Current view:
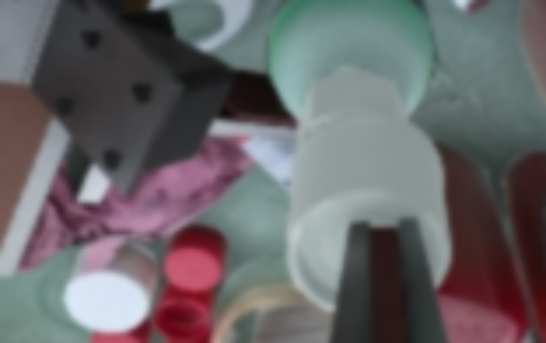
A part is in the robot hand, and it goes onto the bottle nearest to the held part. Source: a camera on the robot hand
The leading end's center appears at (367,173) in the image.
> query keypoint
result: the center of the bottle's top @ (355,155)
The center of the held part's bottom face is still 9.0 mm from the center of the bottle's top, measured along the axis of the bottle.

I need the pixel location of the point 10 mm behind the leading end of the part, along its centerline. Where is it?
(367,203)
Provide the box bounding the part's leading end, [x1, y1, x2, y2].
[292, 108, 442, 234]
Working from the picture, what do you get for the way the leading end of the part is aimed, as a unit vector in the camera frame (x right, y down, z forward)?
[-0.03, -0.43, 0.90]
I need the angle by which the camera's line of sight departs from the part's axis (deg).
34
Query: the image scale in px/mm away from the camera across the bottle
3.8
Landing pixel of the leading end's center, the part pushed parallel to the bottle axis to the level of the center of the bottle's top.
(365,149)
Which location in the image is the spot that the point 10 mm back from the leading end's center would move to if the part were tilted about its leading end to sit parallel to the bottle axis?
(368,204)
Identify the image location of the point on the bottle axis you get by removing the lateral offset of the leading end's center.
(356,180)
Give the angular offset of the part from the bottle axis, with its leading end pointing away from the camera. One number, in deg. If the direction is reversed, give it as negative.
3
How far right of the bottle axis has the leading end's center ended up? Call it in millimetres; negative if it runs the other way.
2.3
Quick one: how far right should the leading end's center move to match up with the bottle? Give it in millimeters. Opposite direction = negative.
-2.3
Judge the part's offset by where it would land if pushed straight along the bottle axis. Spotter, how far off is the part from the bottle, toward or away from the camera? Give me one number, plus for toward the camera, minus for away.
+1.5 mm
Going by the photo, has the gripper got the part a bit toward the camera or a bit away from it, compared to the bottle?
A bit toward the camera, 1.5 mm.
